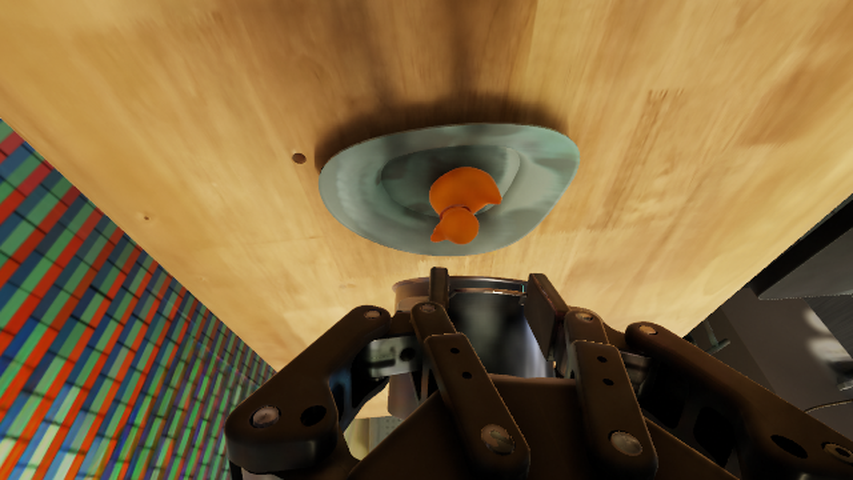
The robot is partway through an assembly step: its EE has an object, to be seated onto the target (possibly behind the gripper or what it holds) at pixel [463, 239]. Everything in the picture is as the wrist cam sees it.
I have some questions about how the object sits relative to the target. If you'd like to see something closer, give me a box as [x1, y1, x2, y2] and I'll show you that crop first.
[310, 110, 580, 380]
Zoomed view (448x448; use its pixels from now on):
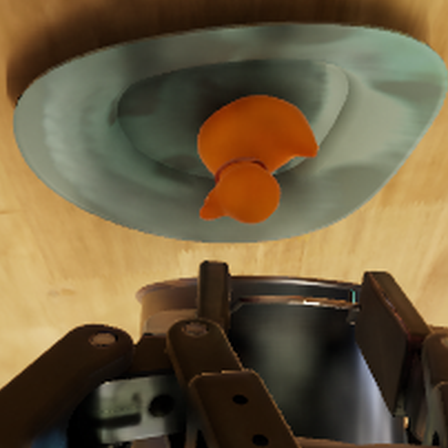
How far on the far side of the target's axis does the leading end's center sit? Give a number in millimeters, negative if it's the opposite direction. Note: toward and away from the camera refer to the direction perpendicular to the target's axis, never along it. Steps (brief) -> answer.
Leading end at (268, 301), target at (254, 215)
Gap along the axis ≈ 33.4 mm
Pushed straight on, it lands at (255, 228)
Its miss has a component of 13.8 px away from the camera
Scale that way ≈ 1.56 px/mm
Offset = 13.8 / 1.56 = 8.8 mm
Answer: 8.8
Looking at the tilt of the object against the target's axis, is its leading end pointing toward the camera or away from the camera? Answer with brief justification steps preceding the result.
If it were straight, the object would be seen about 60° from end-on
It's seen about 81° from end-on
Its rear end leans 81 - 60 = 21° away from the camera, so its leading end points toward the camera
Answer: toward
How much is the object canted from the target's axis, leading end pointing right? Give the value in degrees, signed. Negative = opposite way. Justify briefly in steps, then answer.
Leading end at (268, 301)
20 mm back along its center line: (267, 357)
If it were straight, that would be at (276, 351)
The difference has a component of 10.7 px left
At about 2.9 px/mm, that's 10.7 / 2.9 = 3.7 mm
Its rear end leans asin(3.7 / 20) = 11° that way, so its leading end points right
Answer: 11
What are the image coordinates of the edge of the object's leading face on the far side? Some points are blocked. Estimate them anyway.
(279, 319)
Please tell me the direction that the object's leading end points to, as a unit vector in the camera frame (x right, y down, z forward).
[0.05, -0.95, 0.30]
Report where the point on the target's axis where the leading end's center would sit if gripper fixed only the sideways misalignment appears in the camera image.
(266, 288)
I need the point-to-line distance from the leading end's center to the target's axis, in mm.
8.9 mm
